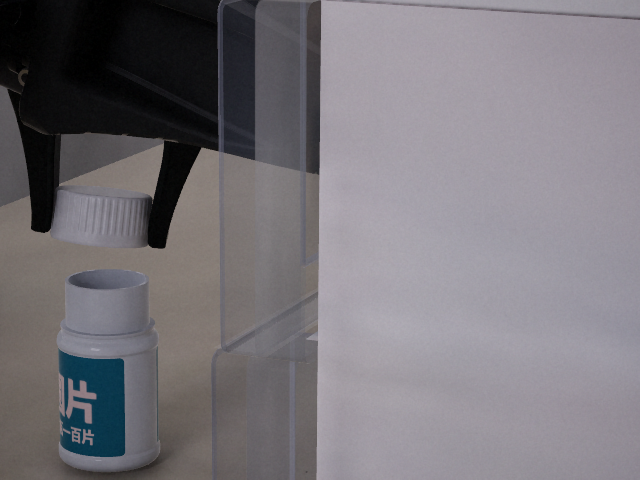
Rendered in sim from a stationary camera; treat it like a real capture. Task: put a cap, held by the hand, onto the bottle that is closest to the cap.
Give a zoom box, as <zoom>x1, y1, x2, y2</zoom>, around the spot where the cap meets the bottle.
<zoom>20, 150, 200, 330</zoom>
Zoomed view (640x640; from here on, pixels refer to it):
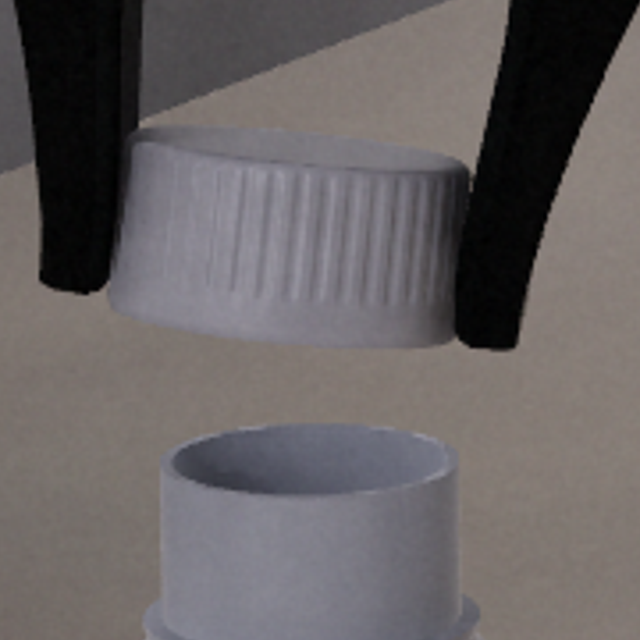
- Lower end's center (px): (282, 322)

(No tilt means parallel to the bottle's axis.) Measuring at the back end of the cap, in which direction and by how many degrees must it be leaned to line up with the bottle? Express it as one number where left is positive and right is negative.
+6°

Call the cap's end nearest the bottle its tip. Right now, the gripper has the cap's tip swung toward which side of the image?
Left
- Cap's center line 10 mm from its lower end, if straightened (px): (280, 226)
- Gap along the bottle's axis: 15 mm
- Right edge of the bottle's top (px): (460, 457)
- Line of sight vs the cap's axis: 83°
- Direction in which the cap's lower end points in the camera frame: [-0.11, 0.99, 0.11]
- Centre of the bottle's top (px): (309, 459)

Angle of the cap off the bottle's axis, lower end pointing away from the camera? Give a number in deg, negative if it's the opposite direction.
-6
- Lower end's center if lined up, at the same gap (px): (307, 315)

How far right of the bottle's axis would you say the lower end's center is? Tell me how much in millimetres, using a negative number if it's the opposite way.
-3

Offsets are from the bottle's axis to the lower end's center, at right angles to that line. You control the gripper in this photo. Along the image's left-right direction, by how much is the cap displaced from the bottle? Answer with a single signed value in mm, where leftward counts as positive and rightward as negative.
+3 mm
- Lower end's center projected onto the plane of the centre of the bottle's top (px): (284, 467)
